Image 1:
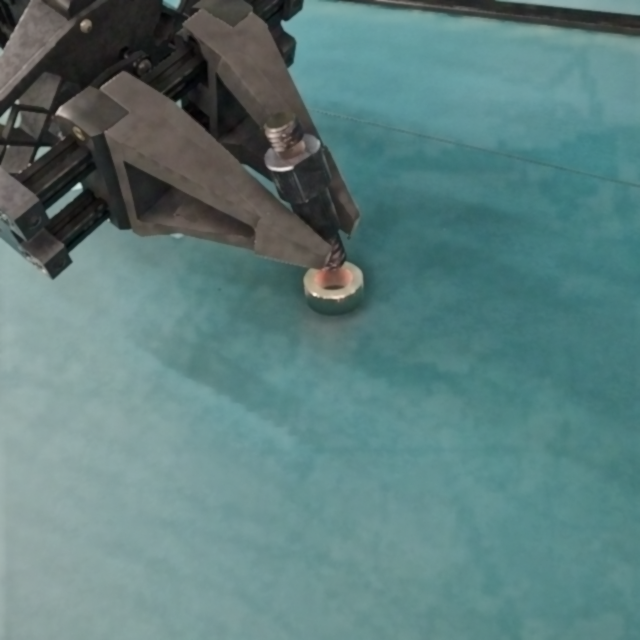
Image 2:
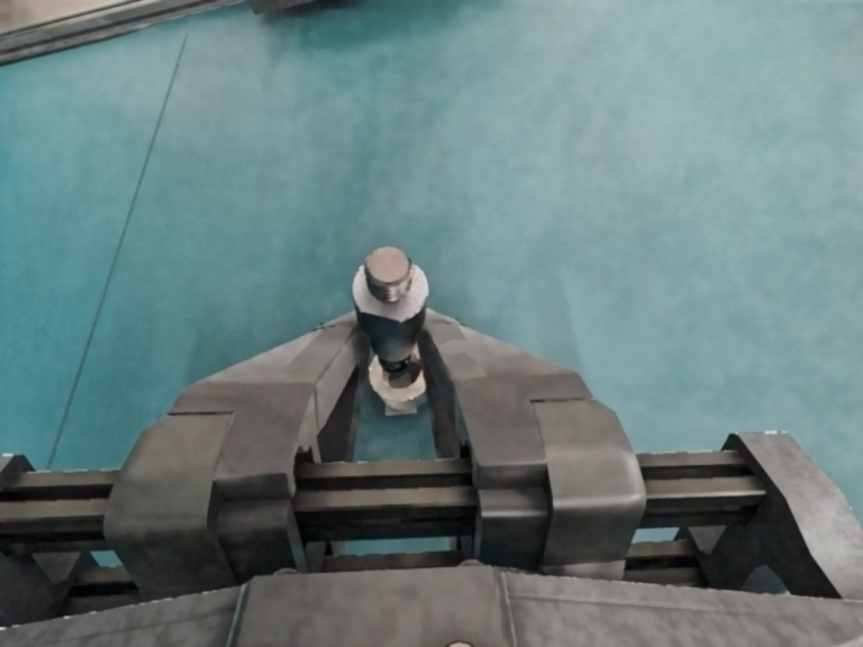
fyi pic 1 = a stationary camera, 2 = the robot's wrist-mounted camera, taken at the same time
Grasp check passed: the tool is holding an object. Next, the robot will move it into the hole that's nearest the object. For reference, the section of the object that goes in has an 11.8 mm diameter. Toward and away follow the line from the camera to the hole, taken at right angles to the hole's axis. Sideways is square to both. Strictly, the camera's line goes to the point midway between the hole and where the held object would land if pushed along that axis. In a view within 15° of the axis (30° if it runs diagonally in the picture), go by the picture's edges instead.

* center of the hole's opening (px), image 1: (333, 278)
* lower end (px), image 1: (332, 262)
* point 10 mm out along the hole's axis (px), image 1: (331, 259)
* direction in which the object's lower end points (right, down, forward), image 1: [0.28, 0.61, 0.74]
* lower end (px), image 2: (394, 360)
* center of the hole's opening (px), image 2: (401, 369)
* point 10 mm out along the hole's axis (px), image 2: (394, 358)
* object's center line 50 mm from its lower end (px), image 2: (390, 297)
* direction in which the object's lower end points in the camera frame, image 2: [-0.05, 0.41, 0.91]
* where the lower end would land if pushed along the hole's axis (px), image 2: (400, 369)
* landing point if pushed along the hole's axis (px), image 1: (334, 278)
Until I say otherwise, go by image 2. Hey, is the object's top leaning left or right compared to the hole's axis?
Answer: right
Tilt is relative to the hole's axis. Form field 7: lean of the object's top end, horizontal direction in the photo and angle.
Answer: Right, 9°
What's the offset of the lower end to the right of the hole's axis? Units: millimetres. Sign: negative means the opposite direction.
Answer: -0.2
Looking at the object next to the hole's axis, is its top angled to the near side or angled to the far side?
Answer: near side
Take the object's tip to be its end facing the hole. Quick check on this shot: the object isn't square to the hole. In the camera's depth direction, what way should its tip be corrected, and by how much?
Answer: Toward the camera, 11°
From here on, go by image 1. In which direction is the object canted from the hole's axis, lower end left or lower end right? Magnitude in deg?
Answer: right, 12 deg
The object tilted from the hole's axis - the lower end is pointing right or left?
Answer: right
